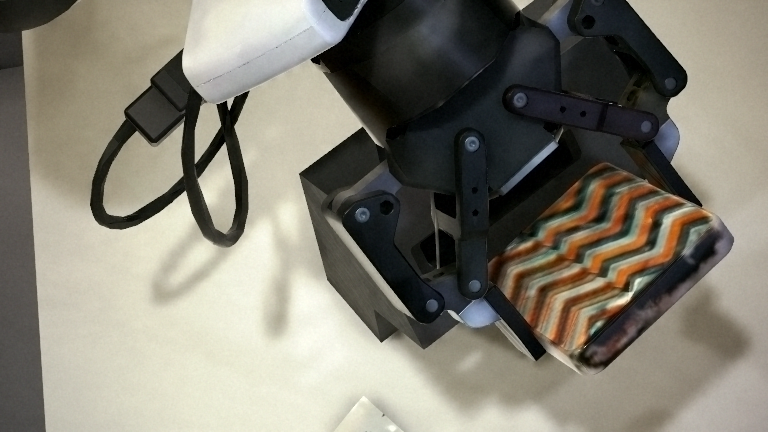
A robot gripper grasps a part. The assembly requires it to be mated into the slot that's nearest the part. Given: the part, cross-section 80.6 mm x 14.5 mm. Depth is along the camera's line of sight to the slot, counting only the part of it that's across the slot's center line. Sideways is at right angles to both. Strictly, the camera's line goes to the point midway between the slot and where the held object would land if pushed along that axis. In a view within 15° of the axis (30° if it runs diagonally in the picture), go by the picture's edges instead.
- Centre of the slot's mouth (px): [497, 202]
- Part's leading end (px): [541, 232]
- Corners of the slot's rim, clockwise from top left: [418, 244], [562, 135], [574, 160], [431, 269]
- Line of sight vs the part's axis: 29 degrees
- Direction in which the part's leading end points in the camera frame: [-0.36, -0.24, 0.90]
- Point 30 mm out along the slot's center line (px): [535, 227]
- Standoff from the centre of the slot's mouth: 32.7 mm
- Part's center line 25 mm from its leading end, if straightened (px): [574, 255]
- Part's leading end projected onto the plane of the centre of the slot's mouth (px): [500, 205]
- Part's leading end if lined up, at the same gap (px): [538, 229]

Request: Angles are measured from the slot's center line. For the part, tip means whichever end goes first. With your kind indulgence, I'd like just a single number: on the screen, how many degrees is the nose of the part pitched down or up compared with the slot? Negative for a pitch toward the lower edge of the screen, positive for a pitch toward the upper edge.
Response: -2°

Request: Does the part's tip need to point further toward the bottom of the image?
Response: No

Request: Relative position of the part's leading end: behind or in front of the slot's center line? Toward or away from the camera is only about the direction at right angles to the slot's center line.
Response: Behind

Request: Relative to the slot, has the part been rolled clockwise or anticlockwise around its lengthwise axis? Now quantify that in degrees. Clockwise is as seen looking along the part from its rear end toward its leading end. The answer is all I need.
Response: 7 degrees anticlockwise

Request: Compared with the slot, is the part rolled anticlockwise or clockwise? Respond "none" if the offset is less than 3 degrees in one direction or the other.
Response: Anticlockwise

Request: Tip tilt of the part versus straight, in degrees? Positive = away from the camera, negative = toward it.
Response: +12°

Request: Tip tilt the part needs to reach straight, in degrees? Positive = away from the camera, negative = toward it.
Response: -12°
